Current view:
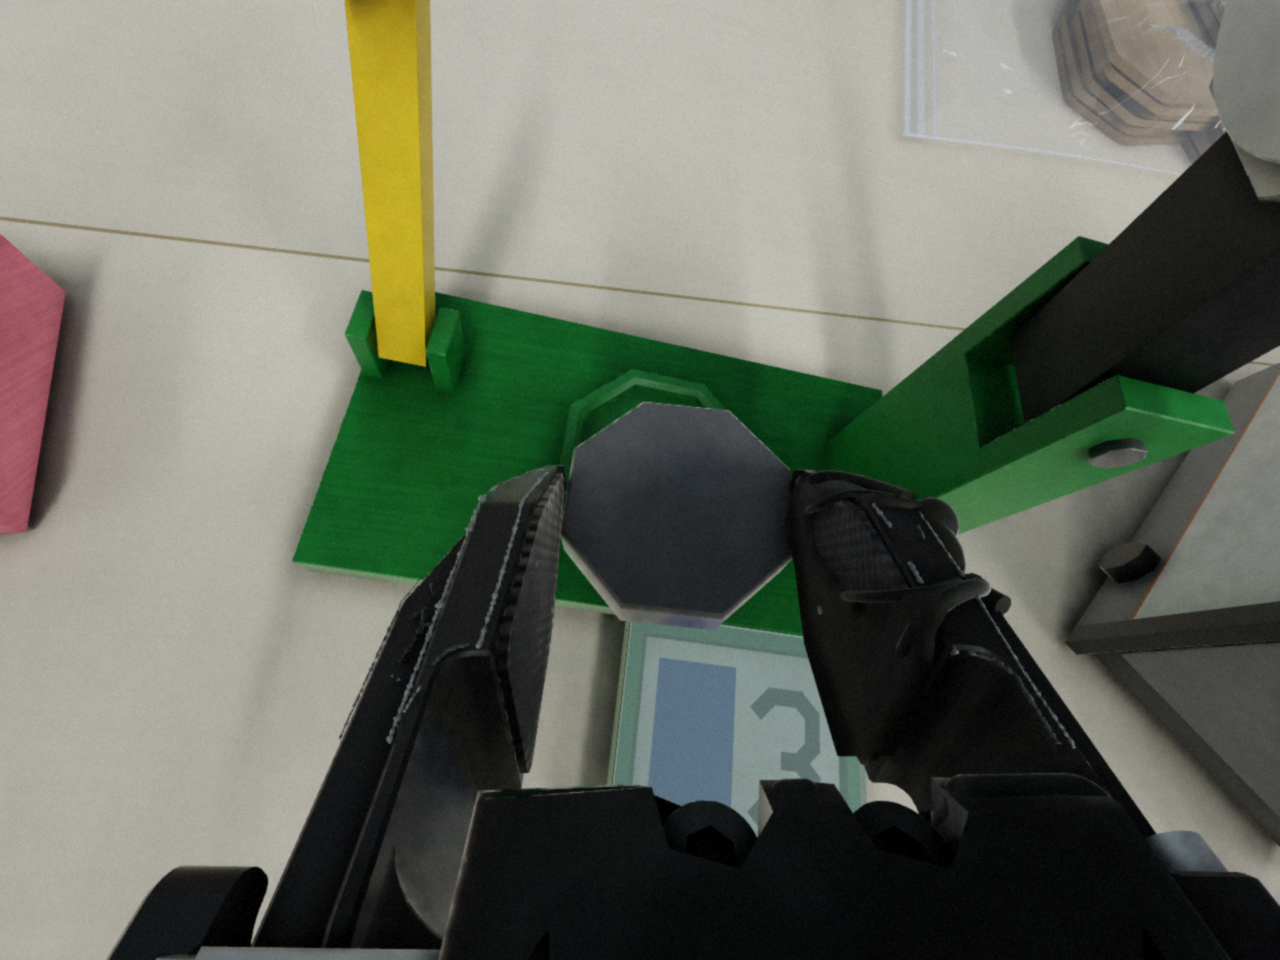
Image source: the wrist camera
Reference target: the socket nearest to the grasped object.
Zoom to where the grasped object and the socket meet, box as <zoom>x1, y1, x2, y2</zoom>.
<zoom>230, 200, 990, 960</zoom>
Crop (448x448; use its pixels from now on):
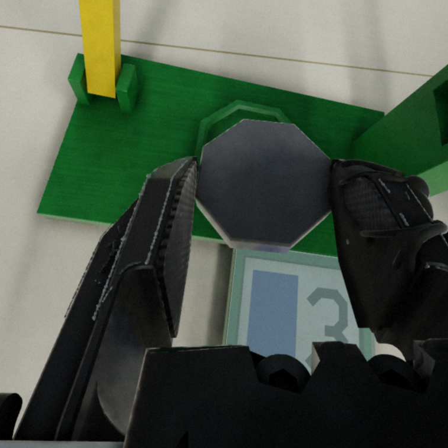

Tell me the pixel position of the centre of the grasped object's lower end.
(261, 189)

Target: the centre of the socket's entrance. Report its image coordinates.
(253, 152)

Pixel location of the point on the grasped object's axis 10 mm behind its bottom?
(264, 178)

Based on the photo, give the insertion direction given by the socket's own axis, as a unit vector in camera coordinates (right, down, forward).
[-0.20, 0.36, 0.91]

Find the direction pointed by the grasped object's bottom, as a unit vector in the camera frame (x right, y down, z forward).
[-0.04, 0.44, 0.90]

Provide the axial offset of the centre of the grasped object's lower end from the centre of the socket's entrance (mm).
28.2 mm

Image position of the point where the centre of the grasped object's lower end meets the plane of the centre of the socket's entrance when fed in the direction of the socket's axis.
(245, 208)

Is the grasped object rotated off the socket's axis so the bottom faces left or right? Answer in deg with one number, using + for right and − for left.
9

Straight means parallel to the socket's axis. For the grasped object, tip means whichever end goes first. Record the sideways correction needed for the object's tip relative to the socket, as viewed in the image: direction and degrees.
Left, 9°

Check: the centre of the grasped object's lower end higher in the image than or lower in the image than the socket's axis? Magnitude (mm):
Lower, 27.2 mm

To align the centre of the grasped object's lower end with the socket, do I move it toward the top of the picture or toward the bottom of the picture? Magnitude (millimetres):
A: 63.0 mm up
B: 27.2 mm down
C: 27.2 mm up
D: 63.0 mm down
C
